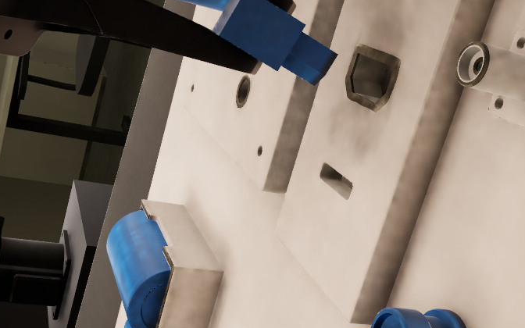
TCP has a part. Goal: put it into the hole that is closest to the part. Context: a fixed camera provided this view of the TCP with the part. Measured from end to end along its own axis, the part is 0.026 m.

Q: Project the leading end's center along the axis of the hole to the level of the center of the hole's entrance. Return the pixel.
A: [369, 79]

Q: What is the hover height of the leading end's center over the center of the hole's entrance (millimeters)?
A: 14.5 mm

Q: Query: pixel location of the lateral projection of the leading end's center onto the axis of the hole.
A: [318, 66]

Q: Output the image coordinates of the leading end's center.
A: [318, 67]

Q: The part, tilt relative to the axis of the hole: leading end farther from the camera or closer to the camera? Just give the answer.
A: closer

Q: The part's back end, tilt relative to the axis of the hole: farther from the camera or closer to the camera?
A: farther

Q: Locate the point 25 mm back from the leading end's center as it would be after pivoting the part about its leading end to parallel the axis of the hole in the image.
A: [222, 43]

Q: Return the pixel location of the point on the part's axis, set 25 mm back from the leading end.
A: [230, 11]

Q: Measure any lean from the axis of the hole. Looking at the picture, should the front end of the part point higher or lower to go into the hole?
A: higher

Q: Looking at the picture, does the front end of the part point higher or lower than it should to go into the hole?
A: lower

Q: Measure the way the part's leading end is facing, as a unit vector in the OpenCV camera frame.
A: [0.84, 0.48, 0.23]

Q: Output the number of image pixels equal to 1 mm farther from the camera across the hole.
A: 2.1
